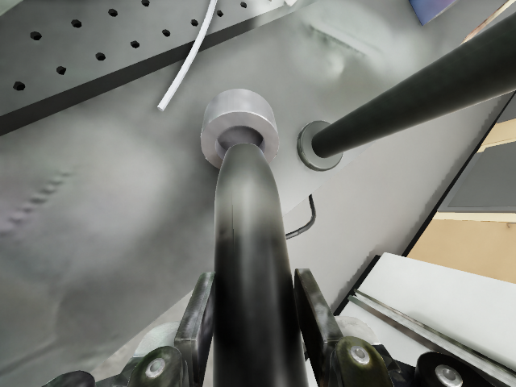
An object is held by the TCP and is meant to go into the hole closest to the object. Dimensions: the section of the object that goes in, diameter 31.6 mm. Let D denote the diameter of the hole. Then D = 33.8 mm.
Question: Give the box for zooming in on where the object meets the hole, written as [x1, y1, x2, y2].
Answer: [100, 80, 390, 370]
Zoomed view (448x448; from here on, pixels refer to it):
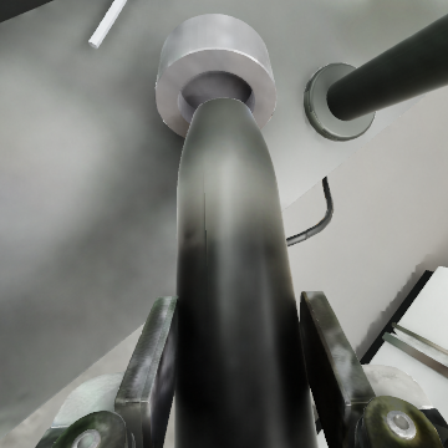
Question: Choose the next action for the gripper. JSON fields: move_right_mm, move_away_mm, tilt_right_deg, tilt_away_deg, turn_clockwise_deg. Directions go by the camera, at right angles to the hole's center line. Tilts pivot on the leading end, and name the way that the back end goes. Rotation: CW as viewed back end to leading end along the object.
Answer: {"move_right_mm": -2.2, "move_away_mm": -3.3, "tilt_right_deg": -1, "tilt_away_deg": -11, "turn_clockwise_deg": 0}
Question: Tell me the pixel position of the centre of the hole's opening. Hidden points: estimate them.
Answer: (217, 104)
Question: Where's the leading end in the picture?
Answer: (222, 114)
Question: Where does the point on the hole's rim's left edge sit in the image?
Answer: (177, 105)
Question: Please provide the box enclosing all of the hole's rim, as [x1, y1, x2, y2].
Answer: [177, 70, 255, 132]
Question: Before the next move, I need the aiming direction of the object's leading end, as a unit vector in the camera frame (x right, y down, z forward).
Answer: [-0.09, -0.89, 0.44]
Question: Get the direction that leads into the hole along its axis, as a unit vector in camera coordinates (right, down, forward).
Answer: [-0.08, -0.79, 0.60]
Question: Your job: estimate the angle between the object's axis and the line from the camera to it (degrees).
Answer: 52°
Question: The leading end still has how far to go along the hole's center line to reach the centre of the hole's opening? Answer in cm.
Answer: 0.3 cm
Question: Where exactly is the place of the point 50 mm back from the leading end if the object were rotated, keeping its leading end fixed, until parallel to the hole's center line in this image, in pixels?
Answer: (227, 212)
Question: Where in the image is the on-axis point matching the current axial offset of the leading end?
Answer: (217, 108)
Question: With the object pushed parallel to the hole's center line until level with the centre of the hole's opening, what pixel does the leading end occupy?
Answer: (222, 110)
